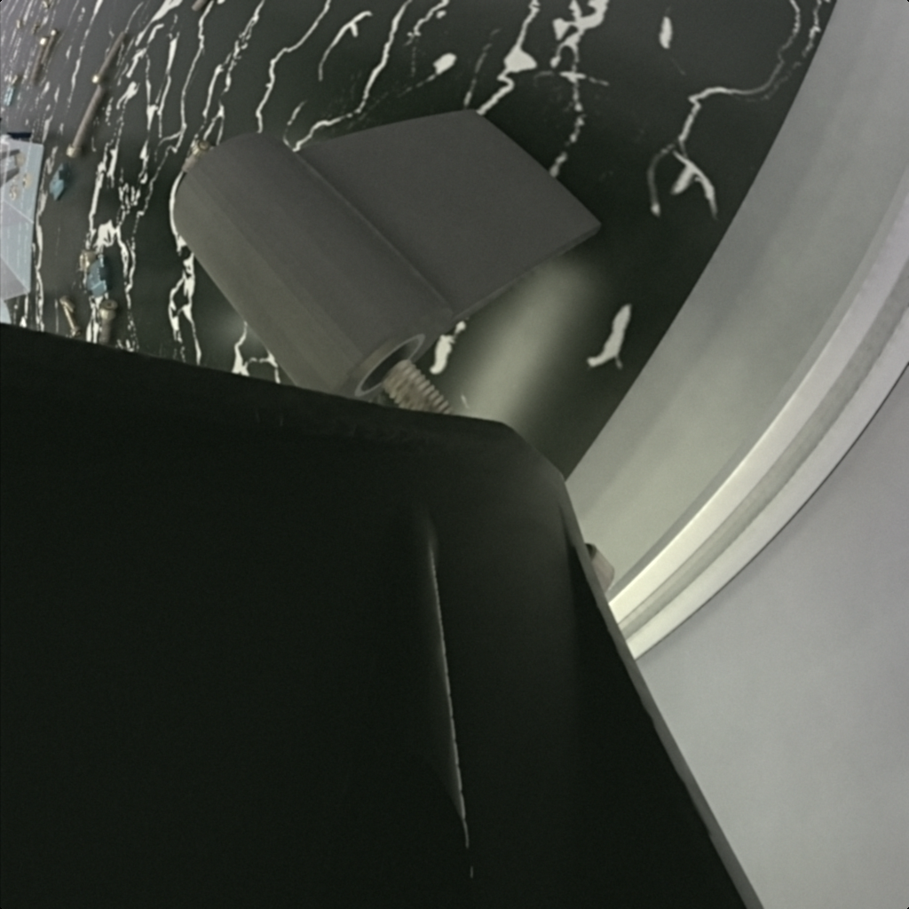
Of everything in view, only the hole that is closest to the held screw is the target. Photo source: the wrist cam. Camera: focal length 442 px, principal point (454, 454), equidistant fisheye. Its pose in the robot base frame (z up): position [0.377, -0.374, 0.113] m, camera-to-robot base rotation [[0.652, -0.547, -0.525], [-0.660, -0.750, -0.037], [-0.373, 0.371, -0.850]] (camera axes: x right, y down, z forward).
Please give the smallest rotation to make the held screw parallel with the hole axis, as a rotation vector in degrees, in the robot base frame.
[-1, 0, 0]
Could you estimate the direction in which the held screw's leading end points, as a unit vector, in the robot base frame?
[-0.01, 1.00, 0.02]
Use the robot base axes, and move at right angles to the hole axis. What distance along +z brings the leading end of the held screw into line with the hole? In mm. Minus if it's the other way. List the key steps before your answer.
Move right ≈ 0.2 mm, along [0.86, 0.00, -0.51]
Move to the far side ≈ 1.5 mm, along [-0.51, 0.00, -0.86]
z: 0.2 × -0.51 + 1.5 × -0.86 = -1.4 mm
=> -1.4
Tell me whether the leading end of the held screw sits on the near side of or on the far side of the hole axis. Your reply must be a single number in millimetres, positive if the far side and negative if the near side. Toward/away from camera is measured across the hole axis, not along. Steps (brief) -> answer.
Leading end at (393, 371), hole at (390, 365)
Gap along the axis ≈ 1.2 mm
Pushed straight in, it lands at (387, 364)
Its miss has a component of 2.1 px to the near side
Scale that way ≈ 1.39 px/mm
Offset = 2.1 / 1.39 = 1.5 mm
=> -1.5
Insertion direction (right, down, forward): [-0.66, -0.75, -0.04]
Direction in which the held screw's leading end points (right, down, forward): [-0.67, -0.74, -0.05]
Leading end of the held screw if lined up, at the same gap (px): (395, 371)
